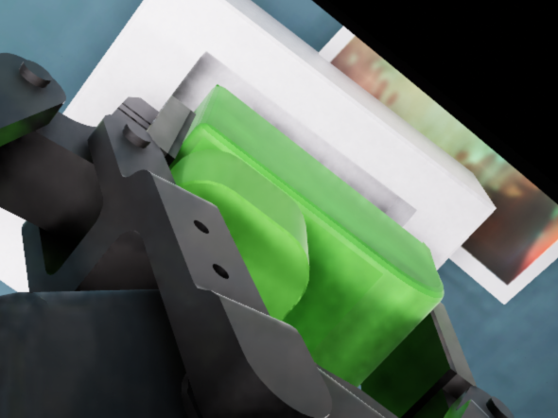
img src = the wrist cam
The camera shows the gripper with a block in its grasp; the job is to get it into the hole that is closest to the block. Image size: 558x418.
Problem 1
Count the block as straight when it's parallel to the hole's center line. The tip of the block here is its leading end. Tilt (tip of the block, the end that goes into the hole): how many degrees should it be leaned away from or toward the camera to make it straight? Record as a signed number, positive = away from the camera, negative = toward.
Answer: -3°

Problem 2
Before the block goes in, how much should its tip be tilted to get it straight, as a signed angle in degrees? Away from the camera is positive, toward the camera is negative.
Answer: -3°

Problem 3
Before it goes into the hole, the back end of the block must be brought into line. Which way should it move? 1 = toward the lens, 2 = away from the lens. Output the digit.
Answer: 2

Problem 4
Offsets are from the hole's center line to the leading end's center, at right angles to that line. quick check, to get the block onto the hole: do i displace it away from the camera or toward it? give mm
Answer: toward the camera, 2.8 mm

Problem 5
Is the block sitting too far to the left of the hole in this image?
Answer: No

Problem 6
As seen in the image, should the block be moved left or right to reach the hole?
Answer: Left
